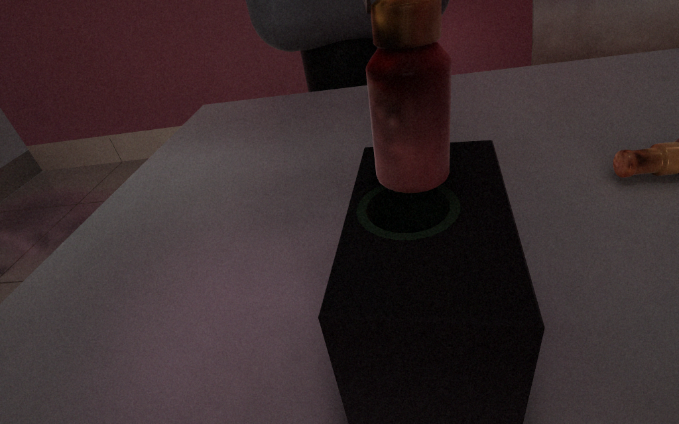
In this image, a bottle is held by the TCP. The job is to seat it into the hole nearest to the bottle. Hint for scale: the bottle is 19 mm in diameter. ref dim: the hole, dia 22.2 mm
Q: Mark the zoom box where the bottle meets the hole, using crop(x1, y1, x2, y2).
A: crop(200, 20, 540, 360)
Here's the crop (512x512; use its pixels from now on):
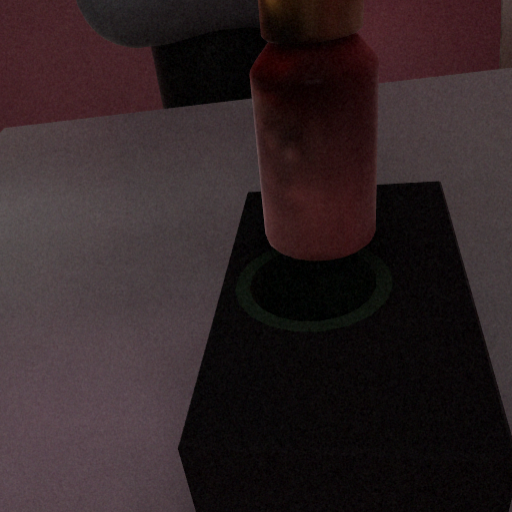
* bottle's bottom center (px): (320,238)
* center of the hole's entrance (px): (312,281)
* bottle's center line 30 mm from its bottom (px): (313,64)
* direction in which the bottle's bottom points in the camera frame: [0.14, 0.82, 0.55]

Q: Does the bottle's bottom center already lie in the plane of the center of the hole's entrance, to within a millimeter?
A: no
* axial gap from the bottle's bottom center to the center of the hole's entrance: 6 mm
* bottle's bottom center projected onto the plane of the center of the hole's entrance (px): (321,267)

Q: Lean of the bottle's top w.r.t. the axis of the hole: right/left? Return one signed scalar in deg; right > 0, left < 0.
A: 1

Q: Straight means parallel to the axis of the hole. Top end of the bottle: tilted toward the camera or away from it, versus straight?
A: Away

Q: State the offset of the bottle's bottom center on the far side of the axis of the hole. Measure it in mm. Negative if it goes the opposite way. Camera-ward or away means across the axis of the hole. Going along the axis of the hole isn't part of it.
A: 4

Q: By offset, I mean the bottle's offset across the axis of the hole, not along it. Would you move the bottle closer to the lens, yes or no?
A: Yes
